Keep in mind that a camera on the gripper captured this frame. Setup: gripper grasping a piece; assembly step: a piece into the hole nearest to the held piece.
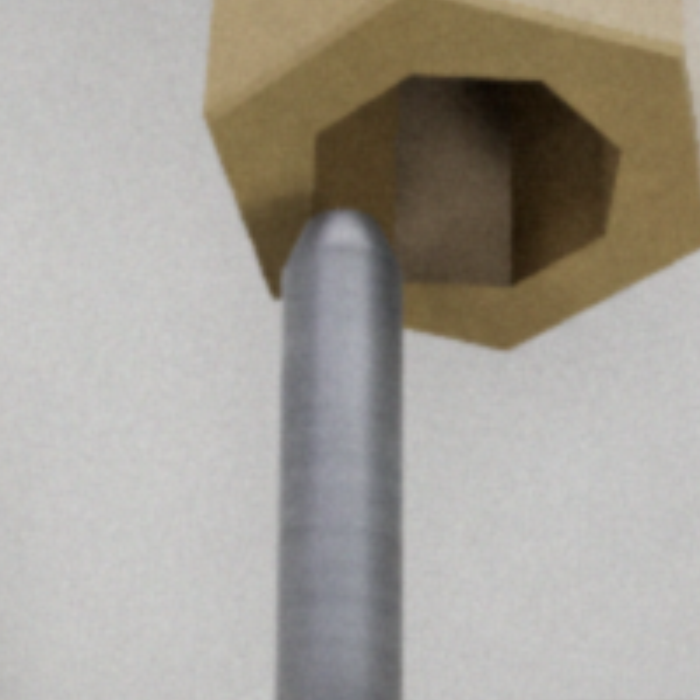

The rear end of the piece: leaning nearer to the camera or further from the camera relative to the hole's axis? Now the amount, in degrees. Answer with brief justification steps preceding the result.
Leading end at (343, 224)
20 mm back along its center line: (339, 594)
If it were straight, that would be at (327, 554)
The difference has a component of 46.8 px further from the camera
At about 12.04 px/mm, that's 46.8 / 12.04 = 3.9 mm
Its rear end leans asin(3.9 / 20) = 11° that way, so its leading end points nearer to the camera
Final answer: further, 11°
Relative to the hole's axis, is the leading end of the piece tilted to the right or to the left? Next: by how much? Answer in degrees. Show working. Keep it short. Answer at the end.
Leading end at (343, 224)
20 mm back along its center line: (339, 594)
If it were straight, that would be at (327, 554)
The difference has a component of 11.2 px to the right
At about 21.48 px/mm, that's 11.2 / 21.48 = 0.5 mm
Its rear end leans asin(0.5 / 20) = 1° that way, so its leading end points to the left
Final answer: left, 1°
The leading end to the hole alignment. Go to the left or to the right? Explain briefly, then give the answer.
Leading end at (343, 224), hole at (463, 186)
Gap along the axis ≈ 2.7 mm
Pushed straight in, it lands at (345, 183)
Its miss has a component of 118.4 px to the left
Scale that way ≈ 19.85 px/mm
Offset = 118.4 / 19.85 = 6.0 mm
Final answer: right
